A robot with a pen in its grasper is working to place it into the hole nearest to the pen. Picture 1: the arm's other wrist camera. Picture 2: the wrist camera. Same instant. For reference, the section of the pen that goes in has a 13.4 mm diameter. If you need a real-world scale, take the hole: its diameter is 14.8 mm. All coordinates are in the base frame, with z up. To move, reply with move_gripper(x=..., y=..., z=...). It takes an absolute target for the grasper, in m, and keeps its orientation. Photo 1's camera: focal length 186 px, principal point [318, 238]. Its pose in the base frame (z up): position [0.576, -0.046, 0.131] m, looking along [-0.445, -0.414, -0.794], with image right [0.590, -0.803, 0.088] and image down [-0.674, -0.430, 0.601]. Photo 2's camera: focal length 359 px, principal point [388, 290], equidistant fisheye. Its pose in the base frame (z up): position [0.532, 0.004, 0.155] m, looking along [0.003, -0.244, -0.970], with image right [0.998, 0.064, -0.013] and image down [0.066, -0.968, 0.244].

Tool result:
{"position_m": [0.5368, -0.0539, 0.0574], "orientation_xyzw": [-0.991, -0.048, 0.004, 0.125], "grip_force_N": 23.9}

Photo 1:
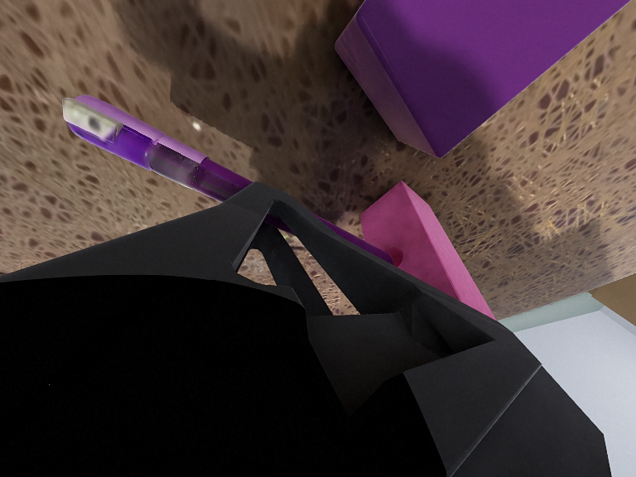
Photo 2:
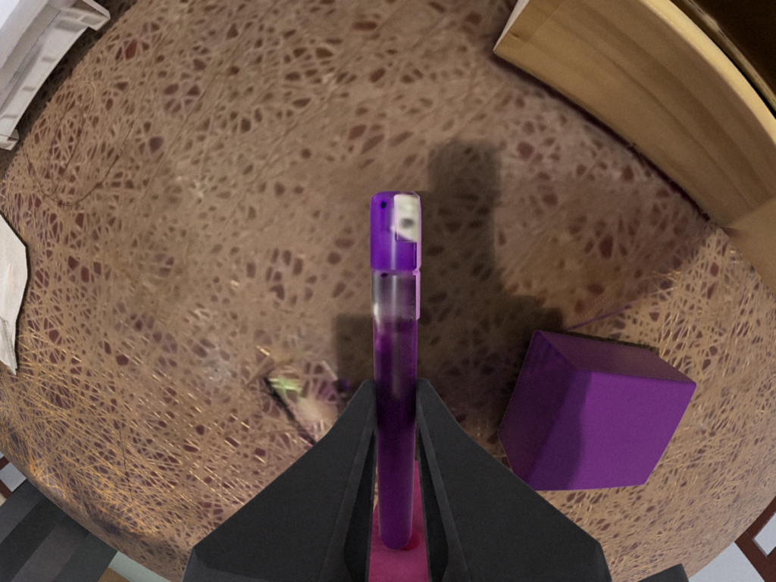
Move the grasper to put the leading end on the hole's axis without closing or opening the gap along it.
move_gripper(x=0.5408, y=-0.0539, z=0.0548)

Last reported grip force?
23.9 N

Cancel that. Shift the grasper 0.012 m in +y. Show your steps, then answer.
Now at [0.5368, -0.0539, 0.0574]
Move by [0.0000, 0.0120, 0.0000]
x: 0.5368 + 0.0000 = 0.5368
y: -0.0539 + 0.0120 = -0.0419
z: 0.0574 + 0.0000 = 0.0574
Answer: move_gripper(x=0.5368, y=-0.0419, z=0.0574)
